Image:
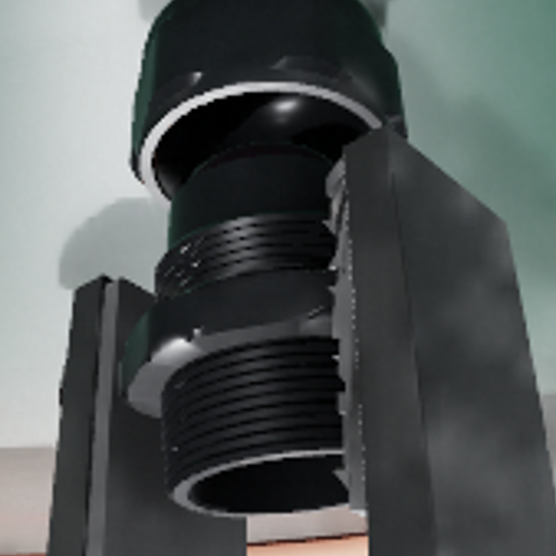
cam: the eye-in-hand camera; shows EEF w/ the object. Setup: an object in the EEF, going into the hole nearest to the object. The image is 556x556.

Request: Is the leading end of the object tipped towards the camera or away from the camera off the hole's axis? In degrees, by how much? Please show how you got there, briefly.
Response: If it were straight, the object would be seen about 53° from end-on
It's seen about 58° from end-on
Its back end leans 58 - 53 = 5° away from the camera, so its leading end points towards the camera
=> 5 deg towards
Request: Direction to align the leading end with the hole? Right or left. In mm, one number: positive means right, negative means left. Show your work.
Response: Leading end at (261, 180), hole at (267, 167)
Gap along the axis ≈ 2.5 mm
Pushed straight in, it lands at (261, 166)
Its miss has a component of 6.2 px left
Scale that way ≈ 6.84 px/mm
Offset = 6.2 / 6.84 = 0.9 mm
=> 0.9
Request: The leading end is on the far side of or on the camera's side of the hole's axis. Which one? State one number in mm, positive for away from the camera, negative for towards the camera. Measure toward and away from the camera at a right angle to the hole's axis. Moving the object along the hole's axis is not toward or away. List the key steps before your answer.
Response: Leading end at (261, 180), hole at (267, 167)
Gap along the axis ≈ 2.5 mm
Pushed straight in, it lands at (261, 166)
Its miss has a component of 0.7 px towards the camera
Scale that way ≈ 4.14 px/mm
Offset = 0.7 / 4.14 = 0.2 mm
=> -0.2
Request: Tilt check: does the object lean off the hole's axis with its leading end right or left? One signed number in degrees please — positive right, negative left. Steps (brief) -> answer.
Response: Leading end at (261, 180)
30 mm back along its center line: (282, 373)
If it were straight, that would be at (268, 366)
The difference has a component of 14.2 px right
At about 7.68 px/mm, that's 14.2 / 7.68 = 1.8 mm
Its back end leans asin(1.8 / 30) = 3° that way, so its leading end points left
=> -3
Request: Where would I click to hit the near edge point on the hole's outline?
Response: (265, 92)
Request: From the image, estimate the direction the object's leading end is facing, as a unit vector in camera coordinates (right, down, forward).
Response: [-0.10, -0.85, 0.51]
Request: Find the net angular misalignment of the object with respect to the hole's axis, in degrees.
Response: 6
